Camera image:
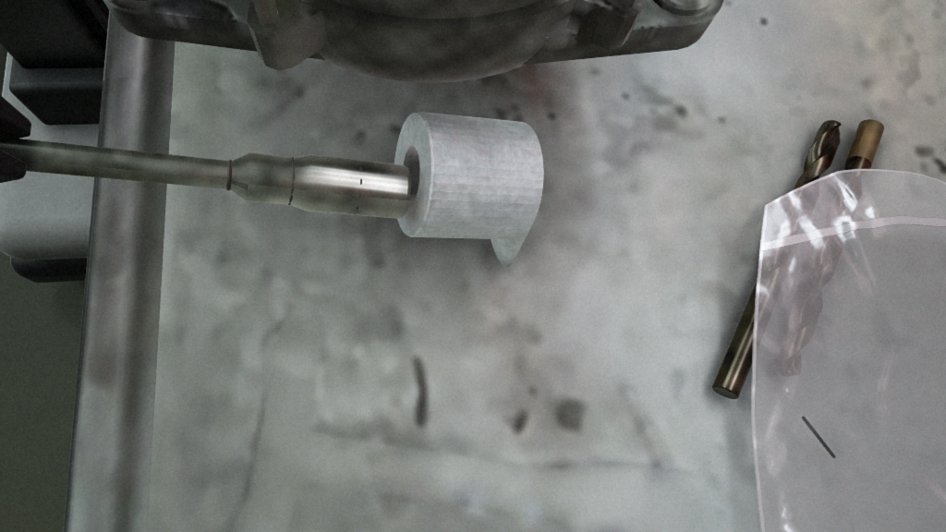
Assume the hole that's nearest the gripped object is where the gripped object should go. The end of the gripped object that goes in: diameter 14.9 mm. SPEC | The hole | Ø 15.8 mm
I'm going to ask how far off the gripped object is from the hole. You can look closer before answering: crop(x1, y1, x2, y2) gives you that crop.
crop(220, 60, 490, 330)
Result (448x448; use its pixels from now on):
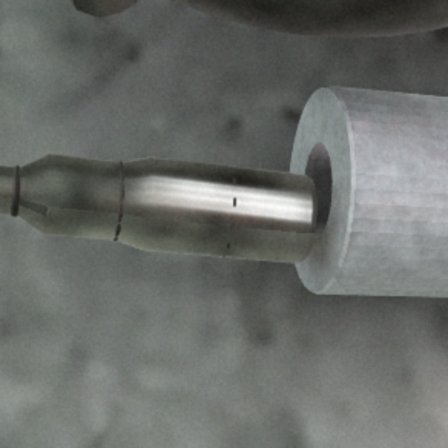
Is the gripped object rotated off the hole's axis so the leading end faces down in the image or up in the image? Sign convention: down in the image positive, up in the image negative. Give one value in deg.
+3
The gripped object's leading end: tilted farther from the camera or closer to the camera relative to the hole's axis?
closer
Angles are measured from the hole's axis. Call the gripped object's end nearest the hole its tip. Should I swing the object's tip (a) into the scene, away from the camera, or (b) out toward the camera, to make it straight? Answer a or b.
a
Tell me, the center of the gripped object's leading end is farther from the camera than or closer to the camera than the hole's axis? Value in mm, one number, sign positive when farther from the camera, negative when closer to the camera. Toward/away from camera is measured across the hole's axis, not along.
+0.1
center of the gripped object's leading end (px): (305, 219)
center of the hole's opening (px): (317, 190)
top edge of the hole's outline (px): (319, 142)
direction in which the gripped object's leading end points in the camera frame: [0.93, 0.06, 0.35]
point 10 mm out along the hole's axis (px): (258, 187)
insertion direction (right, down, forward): [0.92, 0.01, 0.39]
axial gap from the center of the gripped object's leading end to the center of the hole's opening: 1.7 mm
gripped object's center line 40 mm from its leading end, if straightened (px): (53, 206)
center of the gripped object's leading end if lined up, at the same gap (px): (307, 190)
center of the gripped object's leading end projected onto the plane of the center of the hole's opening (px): (315, 220)
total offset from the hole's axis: 4.8 mm
